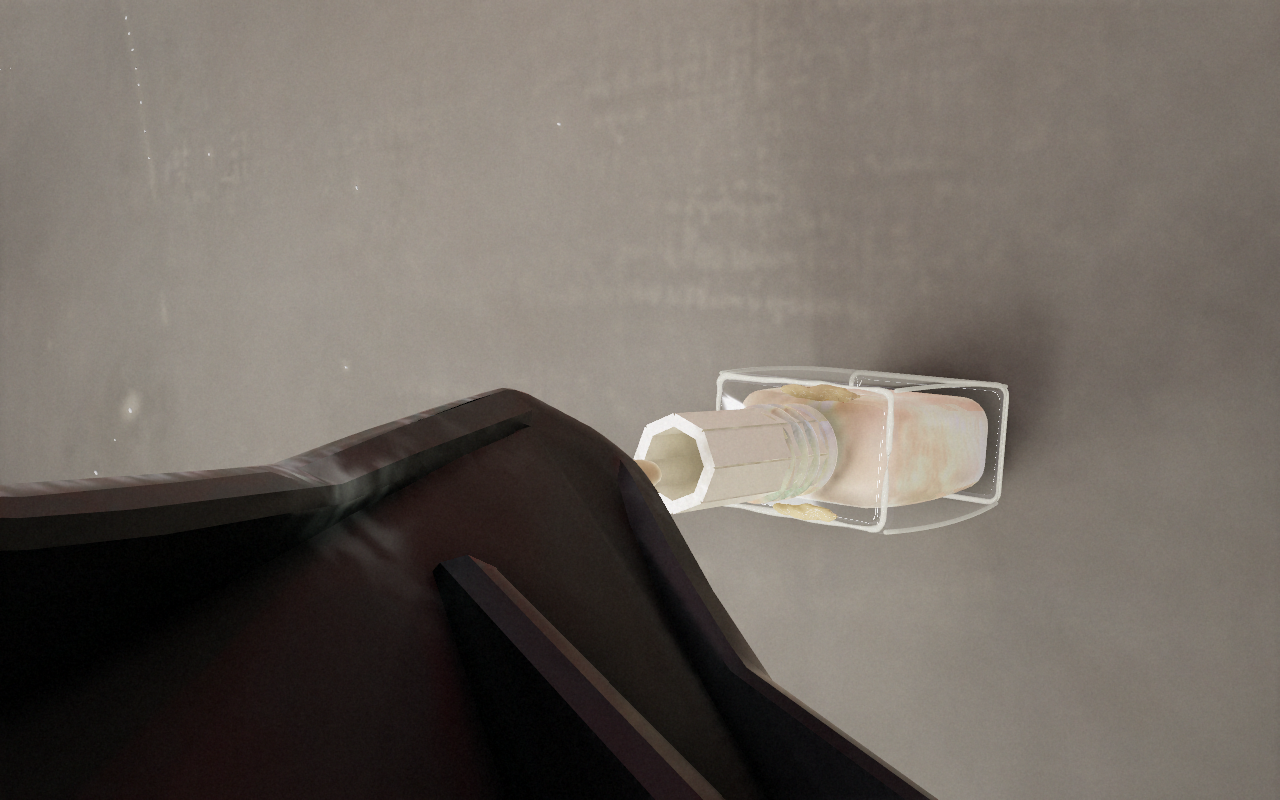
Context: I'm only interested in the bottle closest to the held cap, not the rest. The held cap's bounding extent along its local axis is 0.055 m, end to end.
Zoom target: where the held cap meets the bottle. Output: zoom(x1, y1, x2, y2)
zoom(610, 380, 760, 530)
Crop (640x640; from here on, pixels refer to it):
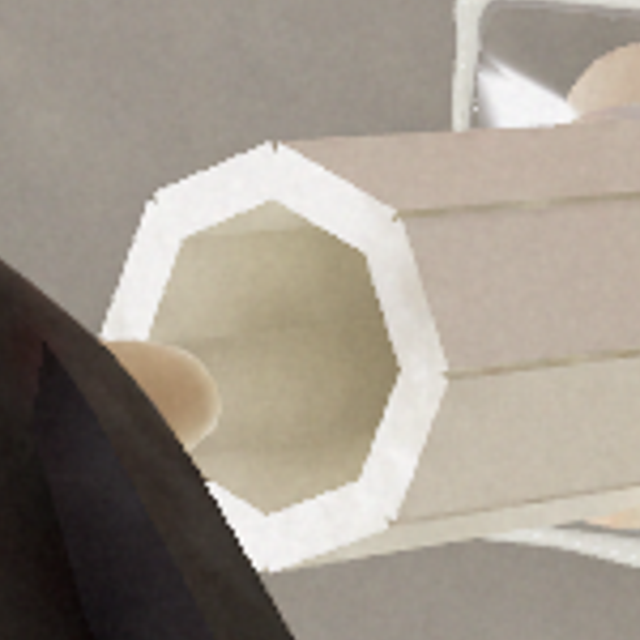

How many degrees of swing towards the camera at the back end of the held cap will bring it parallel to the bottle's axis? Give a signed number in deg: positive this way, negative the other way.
-19.0

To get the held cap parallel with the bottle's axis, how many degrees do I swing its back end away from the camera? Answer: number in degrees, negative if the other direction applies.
19.0

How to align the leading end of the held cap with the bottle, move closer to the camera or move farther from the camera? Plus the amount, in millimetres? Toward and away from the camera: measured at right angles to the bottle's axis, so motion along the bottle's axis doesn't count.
0.5 mm farther

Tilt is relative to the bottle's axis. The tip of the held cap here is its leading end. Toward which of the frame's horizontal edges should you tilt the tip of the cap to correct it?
Toward the bottom edge

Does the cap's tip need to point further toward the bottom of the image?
Yes

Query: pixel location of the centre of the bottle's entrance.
[271, 357]

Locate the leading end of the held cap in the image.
[163, 379]

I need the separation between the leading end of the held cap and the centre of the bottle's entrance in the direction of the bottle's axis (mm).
5.3

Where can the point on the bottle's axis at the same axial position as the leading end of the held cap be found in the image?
[146, 372]
